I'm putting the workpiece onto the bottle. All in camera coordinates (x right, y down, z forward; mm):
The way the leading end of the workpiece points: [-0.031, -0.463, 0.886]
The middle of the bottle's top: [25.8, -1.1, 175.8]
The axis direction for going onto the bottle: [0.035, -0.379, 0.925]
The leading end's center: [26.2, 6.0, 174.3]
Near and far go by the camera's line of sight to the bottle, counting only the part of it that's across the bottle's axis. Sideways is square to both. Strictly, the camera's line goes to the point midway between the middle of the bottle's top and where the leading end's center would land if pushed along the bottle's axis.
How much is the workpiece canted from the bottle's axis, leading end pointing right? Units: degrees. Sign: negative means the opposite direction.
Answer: -2

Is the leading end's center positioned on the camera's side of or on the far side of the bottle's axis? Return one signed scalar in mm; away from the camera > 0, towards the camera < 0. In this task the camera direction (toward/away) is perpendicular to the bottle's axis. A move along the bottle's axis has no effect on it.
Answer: 5.9

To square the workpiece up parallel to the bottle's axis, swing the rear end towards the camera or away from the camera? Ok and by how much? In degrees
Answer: towards, 6°
